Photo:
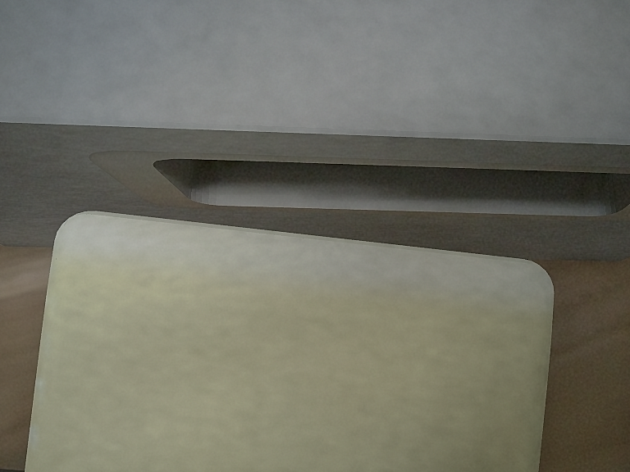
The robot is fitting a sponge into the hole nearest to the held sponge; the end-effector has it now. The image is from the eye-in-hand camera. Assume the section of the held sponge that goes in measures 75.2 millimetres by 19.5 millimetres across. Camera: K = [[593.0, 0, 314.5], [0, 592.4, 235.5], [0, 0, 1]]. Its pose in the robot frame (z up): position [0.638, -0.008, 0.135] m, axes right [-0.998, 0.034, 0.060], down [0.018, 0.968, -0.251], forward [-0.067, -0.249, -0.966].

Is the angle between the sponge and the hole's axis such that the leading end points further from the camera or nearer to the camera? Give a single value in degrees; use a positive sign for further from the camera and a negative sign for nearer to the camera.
-11

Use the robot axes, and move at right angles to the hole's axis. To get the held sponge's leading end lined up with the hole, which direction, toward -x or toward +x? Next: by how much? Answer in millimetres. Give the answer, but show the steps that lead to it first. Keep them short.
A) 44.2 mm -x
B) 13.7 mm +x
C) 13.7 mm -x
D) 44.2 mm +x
Move to the right ≈ 13.6 mm, along [-0.99, 0.05, 0.15]
Move further from the camera ≈ 1.5 mm, along [-0.15, 0.01, -0.99]
x: 13.6 × -0.99 + 1.5 × -0.15 = -13.7 mm
Answer: C

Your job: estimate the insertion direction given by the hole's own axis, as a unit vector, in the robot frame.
[-0.05, -1.00, 0.00]

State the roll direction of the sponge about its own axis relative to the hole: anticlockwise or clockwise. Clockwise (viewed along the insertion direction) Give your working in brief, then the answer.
Across its leading end, its midline runs from [90, 210] to [540, 261]
Matched to the hole, that would run from [92, 211] to [543, 261]
So it's rolled about 2° clockwise
Answer: Clockwise

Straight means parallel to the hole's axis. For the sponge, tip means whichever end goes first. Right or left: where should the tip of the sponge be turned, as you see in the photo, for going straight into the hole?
left

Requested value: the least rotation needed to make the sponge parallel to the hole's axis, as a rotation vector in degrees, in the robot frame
[12, -1, 5]

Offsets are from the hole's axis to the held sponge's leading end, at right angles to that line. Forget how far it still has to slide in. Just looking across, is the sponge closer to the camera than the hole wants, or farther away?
closer

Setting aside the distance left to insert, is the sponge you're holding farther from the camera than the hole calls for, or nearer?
Nearer

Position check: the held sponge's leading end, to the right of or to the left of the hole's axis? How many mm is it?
Left, 13.6 mm

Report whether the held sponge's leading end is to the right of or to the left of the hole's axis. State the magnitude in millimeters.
Left, 13.6 mm
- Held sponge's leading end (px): [322, 237]
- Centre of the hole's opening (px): [408, 191]
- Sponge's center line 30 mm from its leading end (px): [300, 432]
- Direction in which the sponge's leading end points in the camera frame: [0.11, -0.99, 0.05]
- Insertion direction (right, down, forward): [0.01, -0.97, 0.25]
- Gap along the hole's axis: 7.8 mm
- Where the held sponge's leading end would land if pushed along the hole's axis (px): [322, 189]
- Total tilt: 13°
